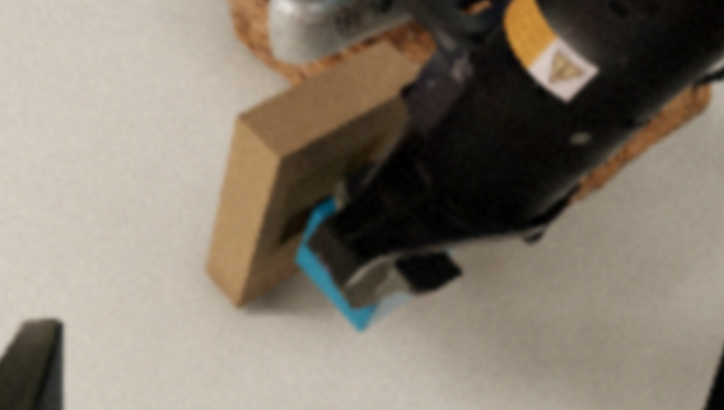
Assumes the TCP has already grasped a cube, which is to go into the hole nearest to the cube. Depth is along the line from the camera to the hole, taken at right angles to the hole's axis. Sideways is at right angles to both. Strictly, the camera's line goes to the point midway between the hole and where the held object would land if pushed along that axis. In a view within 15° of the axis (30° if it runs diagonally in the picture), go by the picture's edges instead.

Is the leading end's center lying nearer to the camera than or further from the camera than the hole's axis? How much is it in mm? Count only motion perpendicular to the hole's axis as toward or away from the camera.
Hard to tell from this view: probably between 16 mm nearer and 6 mm further. I'd look again from closer, or from another side.

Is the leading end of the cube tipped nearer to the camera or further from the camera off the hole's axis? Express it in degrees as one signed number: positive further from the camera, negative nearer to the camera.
-1.3

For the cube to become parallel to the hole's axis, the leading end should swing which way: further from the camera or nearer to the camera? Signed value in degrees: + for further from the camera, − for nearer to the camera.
1.3

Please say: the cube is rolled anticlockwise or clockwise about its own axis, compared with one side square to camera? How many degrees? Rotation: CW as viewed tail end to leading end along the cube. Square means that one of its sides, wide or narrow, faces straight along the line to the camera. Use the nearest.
32.3 degrees clockwise
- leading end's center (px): (341, 212)
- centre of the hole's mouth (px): (325, 196)
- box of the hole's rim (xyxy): [276, 140, 377, 247]
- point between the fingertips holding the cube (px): (386, 261)
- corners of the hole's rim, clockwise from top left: (296, 187), (377, 140), (350, 203), (276, 247)
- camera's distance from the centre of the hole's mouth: 41.9 cm
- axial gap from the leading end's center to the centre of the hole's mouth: 14 mm
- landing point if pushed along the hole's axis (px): (322, 194)
